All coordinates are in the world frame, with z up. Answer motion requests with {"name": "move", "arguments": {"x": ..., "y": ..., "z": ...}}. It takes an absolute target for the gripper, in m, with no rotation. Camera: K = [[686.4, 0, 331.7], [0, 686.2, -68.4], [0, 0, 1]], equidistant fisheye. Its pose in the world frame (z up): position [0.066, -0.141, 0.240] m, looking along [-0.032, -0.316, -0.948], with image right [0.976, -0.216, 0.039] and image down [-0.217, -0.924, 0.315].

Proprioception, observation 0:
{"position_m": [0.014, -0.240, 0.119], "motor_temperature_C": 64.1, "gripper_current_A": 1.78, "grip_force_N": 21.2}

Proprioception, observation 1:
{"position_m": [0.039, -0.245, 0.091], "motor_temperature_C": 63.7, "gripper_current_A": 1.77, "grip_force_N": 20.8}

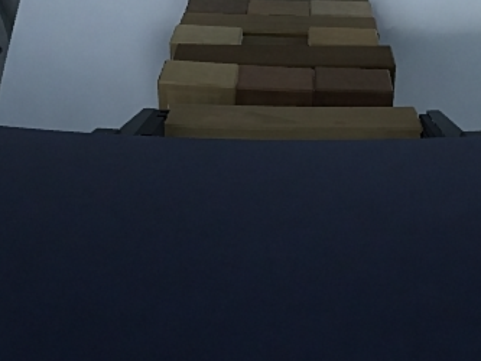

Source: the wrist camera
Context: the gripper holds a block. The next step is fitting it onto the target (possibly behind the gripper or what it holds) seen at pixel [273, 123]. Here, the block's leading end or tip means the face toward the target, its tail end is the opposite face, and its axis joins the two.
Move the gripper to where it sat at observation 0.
{"name": "move", "arguments": {"x": 0.014, "y": -0.240, "z": 0.119}}
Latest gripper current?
1.77 A
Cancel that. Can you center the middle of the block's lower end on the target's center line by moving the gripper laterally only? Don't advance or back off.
{"name": "move", "arguments": {"x": 0.034, "y": -0.243, "z": 0.091}}
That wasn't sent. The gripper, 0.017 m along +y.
{"name": "move", "arguments": {"x": 0.039, "y": -0.228, "z": 0.091}}
